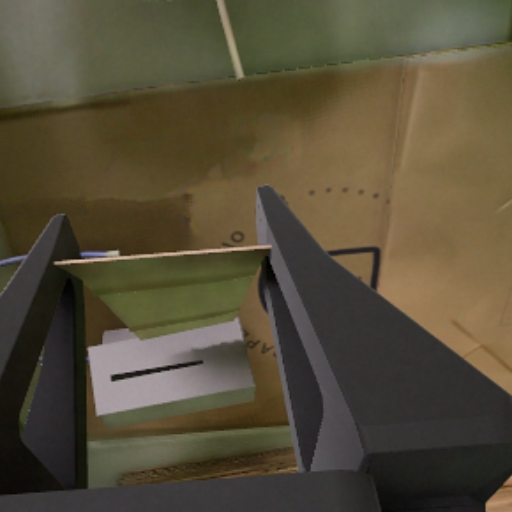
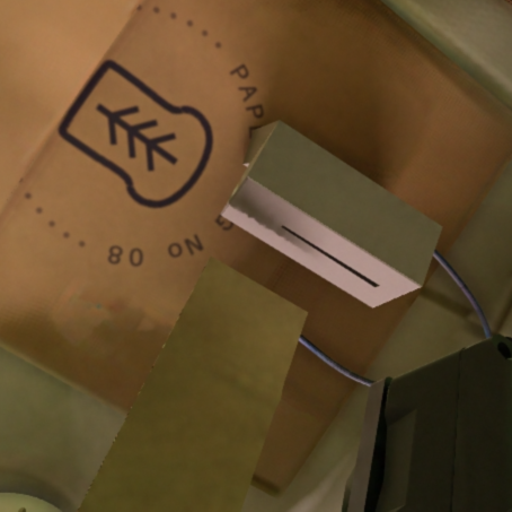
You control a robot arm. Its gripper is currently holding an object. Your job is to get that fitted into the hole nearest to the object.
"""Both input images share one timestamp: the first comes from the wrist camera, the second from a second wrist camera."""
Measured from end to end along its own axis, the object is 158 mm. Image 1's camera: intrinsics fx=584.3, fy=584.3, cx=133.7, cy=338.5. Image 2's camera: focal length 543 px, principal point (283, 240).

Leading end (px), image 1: (187, 330)
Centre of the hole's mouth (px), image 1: (156, 369)
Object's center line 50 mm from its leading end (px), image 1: (182, 316)
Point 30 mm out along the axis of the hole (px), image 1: (148, 349)
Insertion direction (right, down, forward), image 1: [0.16, 0.35, 0.92]
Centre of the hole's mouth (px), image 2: (330, 257)
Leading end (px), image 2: (259, 284)
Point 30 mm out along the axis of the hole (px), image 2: (301, 321)
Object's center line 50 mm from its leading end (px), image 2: (213, 395)
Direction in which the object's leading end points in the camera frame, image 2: [0.28, -0.68, 0.68]
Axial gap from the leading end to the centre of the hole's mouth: 22.5 mm
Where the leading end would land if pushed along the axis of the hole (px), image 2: (282, 239)
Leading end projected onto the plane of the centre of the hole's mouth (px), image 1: (190, 346)
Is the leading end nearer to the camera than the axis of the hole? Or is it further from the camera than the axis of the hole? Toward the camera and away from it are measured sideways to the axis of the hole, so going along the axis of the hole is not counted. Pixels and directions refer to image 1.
Further
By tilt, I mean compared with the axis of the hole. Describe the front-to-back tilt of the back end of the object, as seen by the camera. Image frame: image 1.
Leaning toward the camera
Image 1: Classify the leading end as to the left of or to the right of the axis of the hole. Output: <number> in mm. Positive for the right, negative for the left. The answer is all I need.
19.9
